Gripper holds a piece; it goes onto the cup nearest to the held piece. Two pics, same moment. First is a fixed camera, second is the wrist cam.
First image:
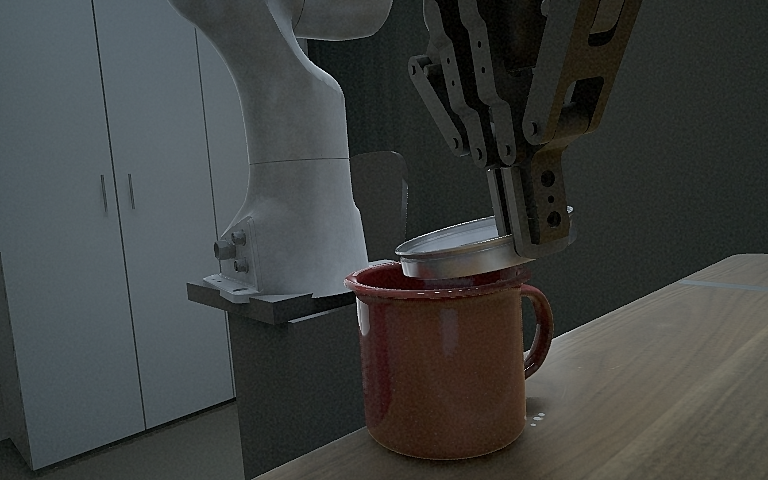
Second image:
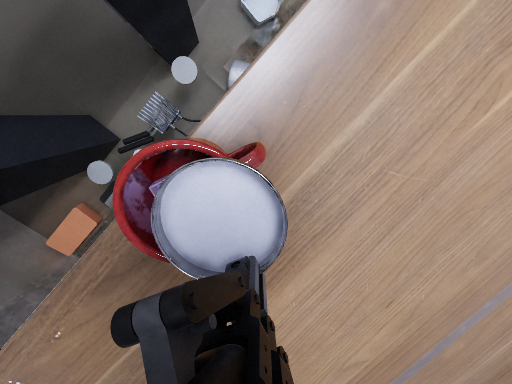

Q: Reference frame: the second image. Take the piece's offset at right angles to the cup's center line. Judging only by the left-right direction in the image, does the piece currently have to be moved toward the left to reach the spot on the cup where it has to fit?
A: Yes

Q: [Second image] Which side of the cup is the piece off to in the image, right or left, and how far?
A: Right, 26.3 mm

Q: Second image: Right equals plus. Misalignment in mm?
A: 26.3 mm

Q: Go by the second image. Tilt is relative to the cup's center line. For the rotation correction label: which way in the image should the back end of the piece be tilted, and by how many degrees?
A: Right, 10°

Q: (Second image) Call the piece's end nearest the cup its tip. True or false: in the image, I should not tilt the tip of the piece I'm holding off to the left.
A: False

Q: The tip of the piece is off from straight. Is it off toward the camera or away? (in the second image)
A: toward

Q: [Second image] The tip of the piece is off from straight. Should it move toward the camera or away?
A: away
